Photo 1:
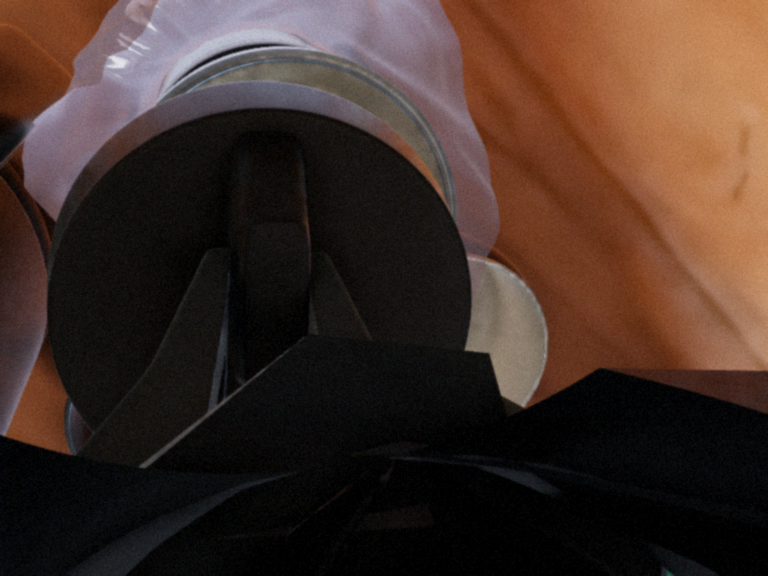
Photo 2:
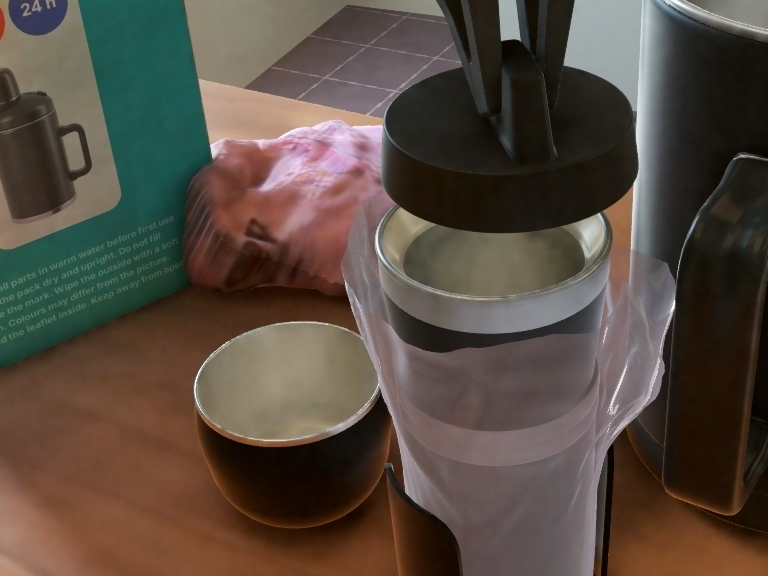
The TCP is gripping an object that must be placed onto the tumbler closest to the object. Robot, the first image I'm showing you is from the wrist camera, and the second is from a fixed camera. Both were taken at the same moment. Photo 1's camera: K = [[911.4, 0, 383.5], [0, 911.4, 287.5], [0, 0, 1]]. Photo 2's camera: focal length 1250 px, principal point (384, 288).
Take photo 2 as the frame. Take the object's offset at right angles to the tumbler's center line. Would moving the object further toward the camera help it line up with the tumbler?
Yes
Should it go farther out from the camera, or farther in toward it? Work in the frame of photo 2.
Farther in toward the camera, 7.8 mm.
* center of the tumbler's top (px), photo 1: (290, 227)
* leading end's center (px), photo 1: (262, 286)
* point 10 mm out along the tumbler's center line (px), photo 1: (295, 241)
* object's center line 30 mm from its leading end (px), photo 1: (275, 352)
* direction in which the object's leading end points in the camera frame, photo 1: [-0.19, -0.34, 0.92]
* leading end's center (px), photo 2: (508, 166)
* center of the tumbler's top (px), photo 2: (492, 231)
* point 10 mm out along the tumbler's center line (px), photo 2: (491, 202)
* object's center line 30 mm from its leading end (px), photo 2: (505, 71)
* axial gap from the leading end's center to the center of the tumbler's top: 17.3 mm
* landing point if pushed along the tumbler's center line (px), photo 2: (509, 216)
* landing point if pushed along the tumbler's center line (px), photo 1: (256, 258)
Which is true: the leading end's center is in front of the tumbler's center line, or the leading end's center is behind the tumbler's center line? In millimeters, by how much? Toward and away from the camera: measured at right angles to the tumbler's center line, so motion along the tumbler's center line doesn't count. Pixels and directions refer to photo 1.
behind, 4.5 mm
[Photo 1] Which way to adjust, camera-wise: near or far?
Near.
